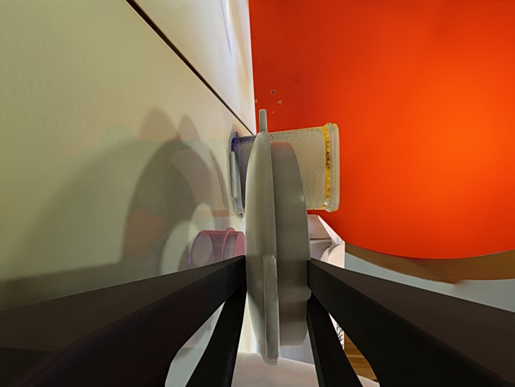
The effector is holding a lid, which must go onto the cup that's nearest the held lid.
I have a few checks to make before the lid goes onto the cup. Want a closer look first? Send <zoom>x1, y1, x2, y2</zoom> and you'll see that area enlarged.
<zoom>130, 100, 360, 330</zoom>
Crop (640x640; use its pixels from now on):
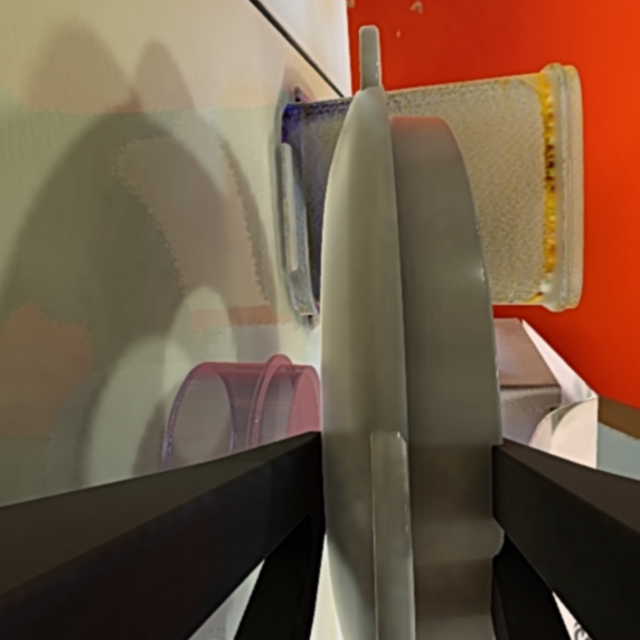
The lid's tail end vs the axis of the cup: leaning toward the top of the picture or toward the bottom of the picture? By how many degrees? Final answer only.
1 degree up
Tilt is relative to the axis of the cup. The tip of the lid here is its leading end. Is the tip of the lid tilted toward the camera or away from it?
toward
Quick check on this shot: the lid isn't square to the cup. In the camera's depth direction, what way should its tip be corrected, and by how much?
Away from the camera, 7°
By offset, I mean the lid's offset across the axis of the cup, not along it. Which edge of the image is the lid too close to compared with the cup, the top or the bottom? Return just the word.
top
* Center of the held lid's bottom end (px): (337, 370)
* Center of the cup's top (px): (309, 444)
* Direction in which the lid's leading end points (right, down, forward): [-1.00, 0.03, 0.02]
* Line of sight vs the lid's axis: 87 degrees
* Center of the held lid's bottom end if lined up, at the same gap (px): (339, 444)
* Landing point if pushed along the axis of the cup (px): (308, 370)
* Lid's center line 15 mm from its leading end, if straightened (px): (395, 369)
